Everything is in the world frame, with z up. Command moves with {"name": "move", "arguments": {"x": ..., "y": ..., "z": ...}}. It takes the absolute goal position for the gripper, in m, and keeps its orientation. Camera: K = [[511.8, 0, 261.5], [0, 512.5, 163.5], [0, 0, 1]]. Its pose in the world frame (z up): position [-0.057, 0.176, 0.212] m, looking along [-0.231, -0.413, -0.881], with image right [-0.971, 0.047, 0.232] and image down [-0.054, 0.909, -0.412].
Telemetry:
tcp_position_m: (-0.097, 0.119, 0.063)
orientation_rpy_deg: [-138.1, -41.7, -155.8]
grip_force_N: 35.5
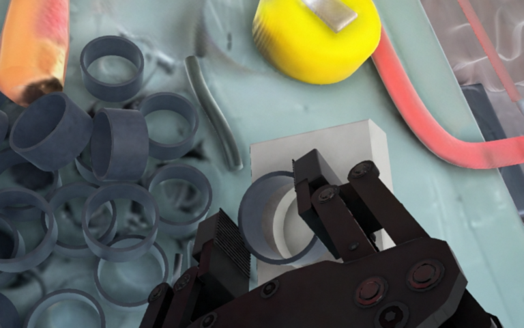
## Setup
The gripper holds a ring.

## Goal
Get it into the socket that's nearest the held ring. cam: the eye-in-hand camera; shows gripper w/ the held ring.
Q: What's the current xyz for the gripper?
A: (-0.097, 0.119, 0.063)

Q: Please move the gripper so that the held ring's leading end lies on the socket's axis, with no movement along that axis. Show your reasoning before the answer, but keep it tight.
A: Now at (-0.097, 0.119, 0.063)
Move by (-0.002, 0.001, 0.002)
x: -0.097 - 0.002 = -0.099
y: 0.119 + 0.001 = 0.120
z: 0.063 + 0.002 = 0.065
Answer: {"name": "move", "arguments": {"x": -0.099, "y": 0.120, "z": 0.065}}
